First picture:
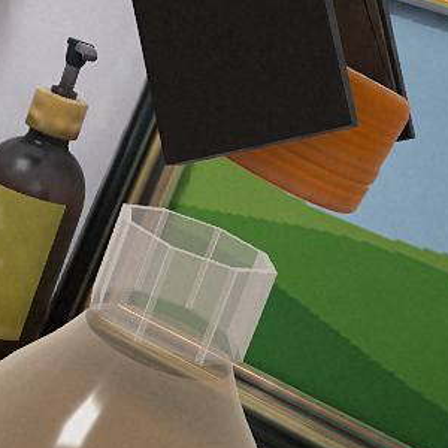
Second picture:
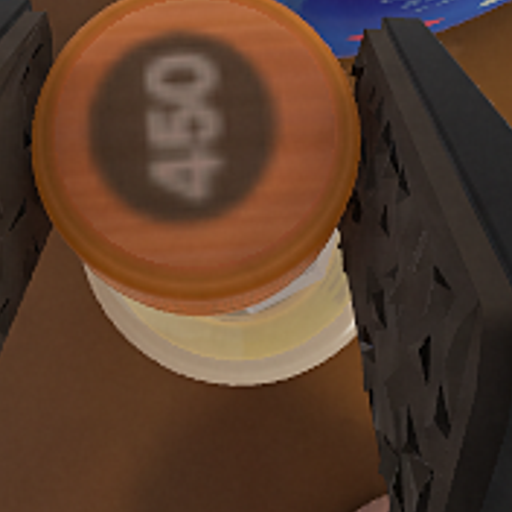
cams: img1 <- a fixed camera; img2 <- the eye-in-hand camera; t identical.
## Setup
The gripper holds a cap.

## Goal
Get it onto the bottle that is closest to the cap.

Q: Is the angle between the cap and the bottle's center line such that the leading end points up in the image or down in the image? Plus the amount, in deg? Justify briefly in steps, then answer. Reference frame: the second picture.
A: Leading end at (201, 172)
10 mm back along its center line: (198, 149)
If it were straight, that would be at (198, 165)
The difference has a component of 15.6 px up in the image
At about 9.85 px/mm, that's 15.6 / 9.85 = 1.6 mm
Its tail end leans asin(1.6 / 10) = 9° that way, so its leading end points down in the image
=> down, 9°
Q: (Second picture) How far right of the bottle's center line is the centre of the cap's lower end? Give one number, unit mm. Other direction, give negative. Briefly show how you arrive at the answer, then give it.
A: Leading end at (201, 172), bottle at (246, 209)
Gap along the axis ≈ 14.4 mm
Pushed straight on, it lands at (204, 179)
Its miss has a component of 41.3 px left
Scale that way ≈ 7.55 px/mm
Offset = 41.3 / 7.55 = 5.5 mm
=> -5.5
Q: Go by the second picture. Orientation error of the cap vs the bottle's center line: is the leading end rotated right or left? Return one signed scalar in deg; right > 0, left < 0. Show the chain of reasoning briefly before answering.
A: Leading end at (201, 172)
10 mm back along its center line: (198, 149)
If it were straight, that would be at (198, 165)
The difference has a component of 0.1 px right
At about 9.81 px/mm, that's 0.1 / 9.81 = 0.0 mm
Its tail end leans asin(0.0 / 10) = 0° that way
=> 0
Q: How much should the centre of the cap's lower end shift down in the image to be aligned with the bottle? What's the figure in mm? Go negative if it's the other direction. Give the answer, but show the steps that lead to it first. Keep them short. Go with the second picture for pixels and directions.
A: Leading end at (201, 172), bottle at (246, 209)
Gap along the axis ≈ 14.4 mm
Pushed straight on, it lands at (204, 179)
Its miss has a component of 29.6 px up in the image
Scale that way ≈ 7.63 px/mm
Offset = 29.6 / 7.63 = 3.9 mm
=> 3.9
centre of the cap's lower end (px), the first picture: (263, 160)
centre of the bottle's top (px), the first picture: (197, 237)
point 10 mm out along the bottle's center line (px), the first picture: (220, 177)
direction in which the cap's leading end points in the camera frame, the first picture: [-0.46, 0.86, 0.21]
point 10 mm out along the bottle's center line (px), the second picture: (248, 207)
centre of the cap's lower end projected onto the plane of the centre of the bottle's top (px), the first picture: (230, 244)
